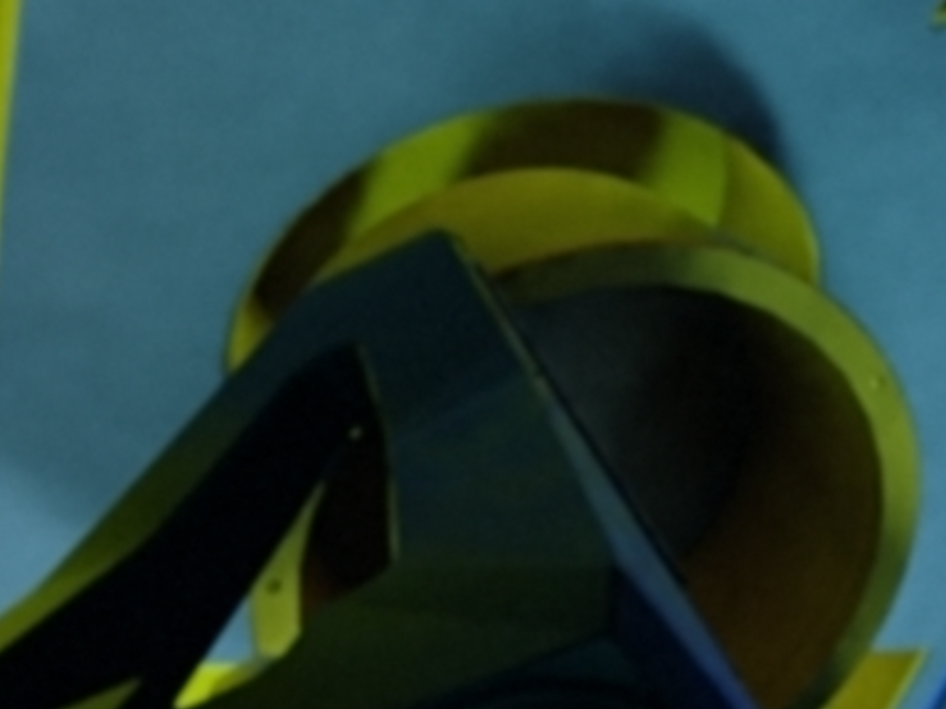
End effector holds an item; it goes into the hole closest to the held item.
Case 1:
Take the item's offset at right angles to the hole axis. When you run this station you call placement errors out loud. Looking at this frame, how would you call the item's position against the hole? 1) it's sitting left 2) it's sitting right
1
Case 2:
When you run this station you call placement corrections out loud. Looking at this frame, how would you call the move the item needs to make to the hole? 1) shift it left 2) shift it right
2
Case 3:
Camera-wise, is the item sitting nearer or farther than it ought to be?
nearer
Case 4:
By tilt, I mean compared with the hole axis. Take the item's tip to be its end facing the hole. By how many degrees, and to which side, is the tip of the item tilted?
7° to the left
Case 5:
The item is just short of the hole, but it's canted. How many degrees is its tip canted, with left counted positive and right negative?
+7°
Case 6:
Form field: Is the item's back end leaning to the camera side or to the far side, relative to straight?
The back end leans 15° to the camera side.
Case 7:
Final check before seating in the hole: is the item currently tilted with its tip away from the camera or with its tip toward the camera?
It is tilted with its tip 15° away from the camera.
